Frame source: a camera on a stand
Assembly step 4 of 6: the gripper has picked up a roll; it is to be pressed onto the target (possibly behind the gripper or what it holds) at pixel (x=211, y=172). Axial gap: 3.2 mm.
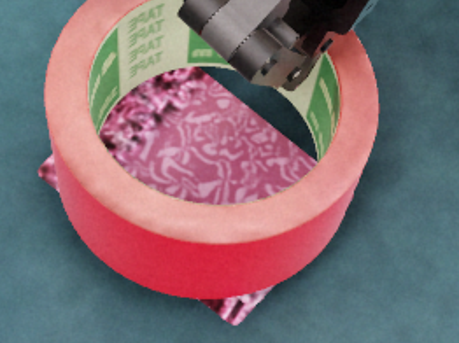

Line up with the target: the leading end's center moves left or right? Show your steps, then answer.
Leading end at x=208, y=161, target at x=211, y=172
Gap along the axis ≈ 3.2 mm
Pushed straight on, it lands at x=208, y=165
Its miss has a component of 4.0 px left
Scale that way ≈ 2.94 px/mm
Offset = 4.0 / 2.94 = 1.4 mm
=> right
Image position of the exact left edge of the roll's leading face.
x=59, y=138
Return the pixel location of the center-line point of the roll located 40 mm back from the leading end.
x=216, y=104
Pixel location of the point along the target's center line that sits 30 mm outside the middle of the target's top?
x=217, y=132
